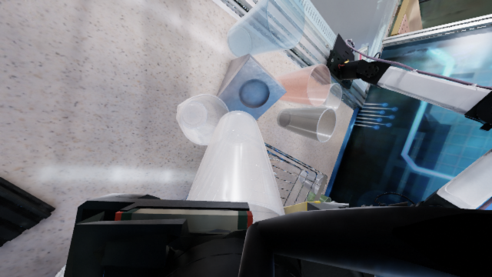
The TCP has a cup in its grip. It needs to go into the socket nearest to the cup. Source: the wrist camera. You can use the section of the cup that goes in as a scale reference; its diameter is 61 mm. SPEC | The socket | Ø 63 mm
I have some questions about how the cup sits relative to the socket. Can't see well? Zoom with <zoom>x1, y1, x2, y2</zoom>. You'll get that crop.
<zoom>150, 30, 350, 230</zoom>
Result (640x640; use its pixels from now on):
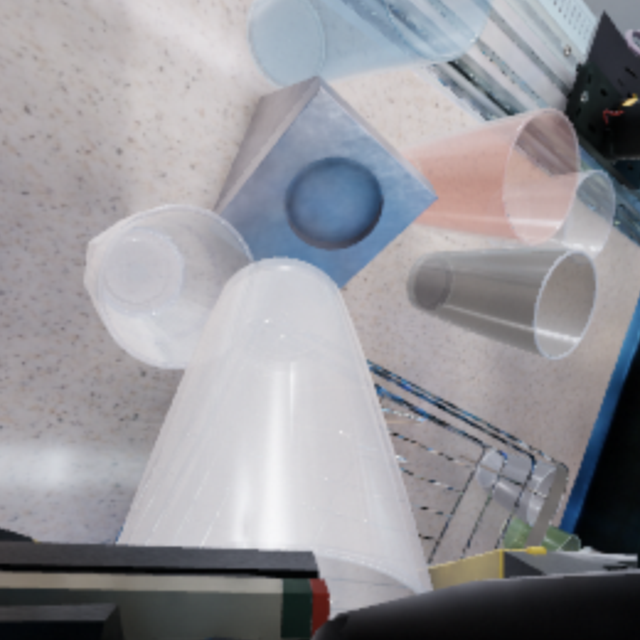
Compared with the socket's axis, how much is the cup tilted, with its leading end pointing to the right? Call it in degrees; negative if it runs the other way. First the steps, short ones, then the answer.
Leading end at (281, 312)
50 mm back along its center line: (279, 385)
If it were straight, that would be at (278, 389)
The difference has a component of 0.7 px to the right
At about 2.55 px/mm, that's 0.7 / 2.55 = 0.3 mm
Its tail end leans asin(0.3 / 50) = 0° that way
Answer: 0
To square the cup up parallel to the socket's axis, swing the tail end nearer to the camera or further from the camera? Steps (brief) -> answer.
Leading end at (281, 312)
50 mm back along its center line: (279, 385)
If it were straight, that would be at (278, 389)
The difference has a component of 4.8 px nearer to the camera
At about 1.77 px/mm, that's 4.8 / 1.77 = 2.7 mm
Its tail end leans asin(2.7 / 50) = 3° that way, so its leading end points further from the camera
Answer: Further
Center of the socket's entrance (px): (333, 206)
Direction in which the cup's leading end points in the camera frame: [-0.02, -0.62, 0.78]
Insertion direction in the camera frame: [-0.02, -0.67, 0.75]
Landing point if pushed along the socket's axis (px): (286, 208)
